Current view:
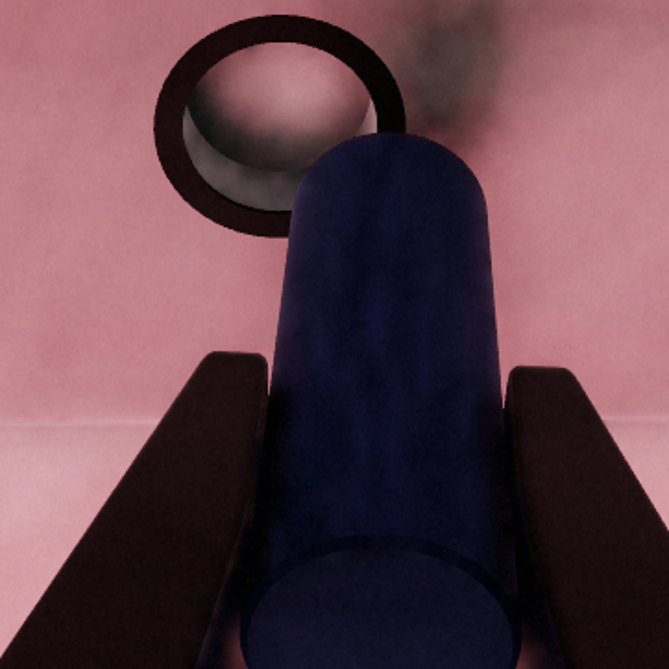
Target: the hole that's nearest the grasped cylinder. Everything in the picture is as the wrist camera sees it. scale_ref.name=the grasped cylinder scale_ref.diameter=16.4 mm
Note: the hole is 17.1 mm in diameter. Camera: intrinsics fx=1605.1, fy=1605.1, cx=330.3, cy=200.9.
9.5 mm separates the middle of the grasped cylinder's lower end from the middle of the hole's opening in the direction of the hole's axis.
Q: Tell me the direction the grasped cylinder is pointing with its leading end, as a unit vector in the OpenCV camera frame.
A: [0.04, -0.50, 0.86]

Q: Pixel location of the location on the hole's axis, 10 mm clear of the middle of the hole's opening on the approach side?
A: (282, 187)

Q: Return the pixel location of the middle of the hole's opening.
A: (280, 130)

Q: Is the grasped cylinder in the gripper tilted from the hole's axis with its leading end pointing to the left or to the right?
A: Right

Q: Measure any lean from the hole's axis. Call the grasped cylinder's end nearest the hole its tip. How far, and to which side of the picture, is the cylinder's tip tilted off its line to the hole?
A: 5° to the right

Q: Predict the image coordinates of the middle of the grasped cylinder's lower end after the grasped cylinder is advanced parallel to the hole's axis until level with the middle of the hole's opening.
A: (381, 160)

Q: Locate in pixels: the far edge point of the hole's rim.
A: (290, 214)

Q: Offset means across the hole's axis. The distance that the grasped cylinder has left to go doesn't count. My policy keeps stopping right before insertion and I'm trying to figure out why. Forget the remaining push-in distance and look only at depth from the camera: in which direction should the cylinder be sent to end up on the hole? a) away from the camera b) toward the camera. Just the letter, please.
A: b

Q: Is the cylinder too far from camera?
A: Yes

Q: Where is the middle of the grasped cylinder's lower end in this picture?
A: (389, 215)

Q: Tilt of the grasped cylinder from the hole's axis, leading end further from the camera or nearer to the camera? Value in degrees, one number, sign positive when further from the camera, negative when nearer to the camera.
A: +1

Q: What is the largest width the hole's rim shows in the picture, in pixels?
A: 195

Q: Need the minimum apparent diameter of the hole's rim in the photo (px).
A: 171

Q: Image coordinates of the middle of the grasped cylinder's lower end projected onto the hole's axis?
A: (282, 184)

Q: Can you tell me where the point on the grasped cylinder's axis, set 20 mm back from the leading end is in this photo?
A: (386, 354)
